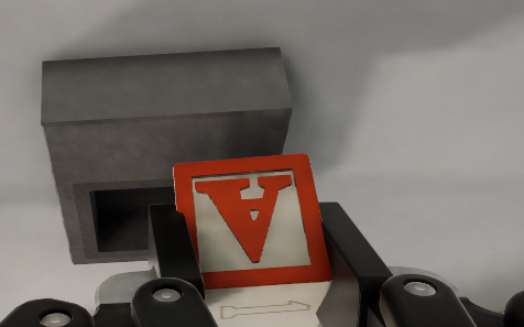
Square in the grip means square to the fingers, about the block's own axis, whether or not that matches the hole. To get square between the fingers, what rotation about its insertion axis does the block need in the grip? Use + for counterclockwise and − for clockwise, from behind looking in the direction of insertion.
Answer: -7°
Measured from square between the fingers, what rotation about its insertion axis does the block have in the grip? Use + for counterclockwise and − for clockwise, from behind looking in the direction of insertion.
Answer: 7°
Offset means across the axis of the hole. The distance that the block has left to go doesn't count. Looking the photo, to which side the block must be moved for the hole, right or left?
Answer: Left
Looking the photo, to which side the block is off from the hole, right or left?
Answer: Right
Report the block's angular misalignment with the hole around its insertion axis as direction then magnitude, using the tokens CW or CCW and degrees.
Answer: CCW 4
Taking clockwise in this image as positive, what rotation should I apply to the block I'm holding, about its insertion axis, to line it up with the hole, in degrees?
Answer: +4°
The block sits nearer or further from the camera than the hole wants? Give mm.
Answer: Nearer, 26 mm.
